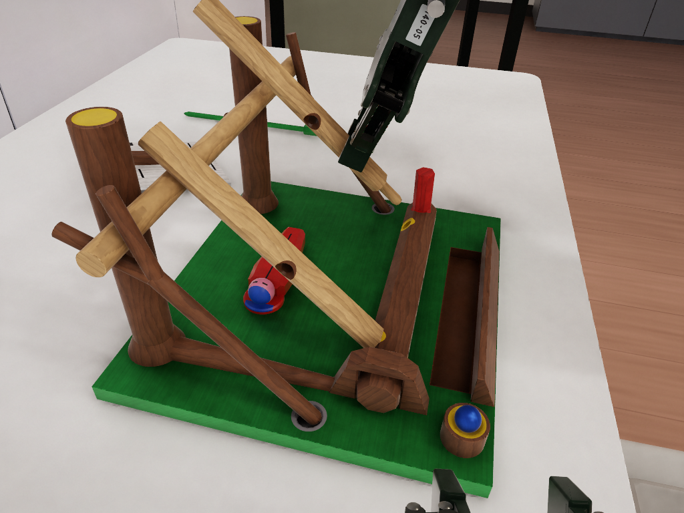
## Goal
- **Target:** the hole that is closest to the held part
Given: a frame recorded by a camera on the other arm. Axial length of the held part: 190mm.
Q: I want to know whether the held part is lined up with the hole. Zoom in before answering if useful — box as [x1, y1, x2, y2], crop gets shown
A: [360, 150, 460, 250]
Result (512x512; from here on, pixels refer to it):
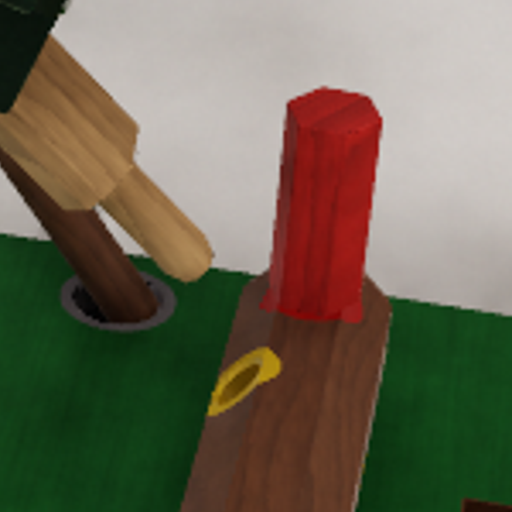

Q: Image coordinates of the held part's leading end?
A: (198, 267)

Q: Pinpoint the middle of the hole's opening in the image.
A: (237, 381)

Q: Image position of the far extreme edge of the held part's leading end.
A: (191, 260)

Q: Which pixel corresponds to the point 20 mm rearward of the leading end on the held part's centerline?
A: (112, 178)

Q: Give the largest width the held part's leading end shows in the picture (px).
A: 48 px

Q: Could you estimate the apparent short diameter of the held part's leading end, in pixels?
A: 20 px

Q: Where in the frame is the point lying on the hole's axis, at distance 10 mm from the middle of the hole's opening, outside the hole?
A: (193, 336)

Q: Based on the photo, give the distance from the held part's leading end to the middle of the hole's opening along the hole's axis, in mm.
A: 17.5 mm

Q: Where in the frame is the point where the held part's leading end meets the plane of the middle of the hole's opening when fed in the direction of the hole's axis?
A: (274, 348)

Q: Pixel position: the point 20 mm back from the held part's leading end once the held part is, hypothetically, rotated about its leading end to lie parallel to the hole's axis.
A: (109, 172)

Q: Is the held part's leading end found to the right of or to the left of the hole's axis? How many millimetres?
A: Right, 7.5 mm

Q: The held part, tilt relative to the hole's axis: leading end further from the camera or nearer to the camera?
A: Further
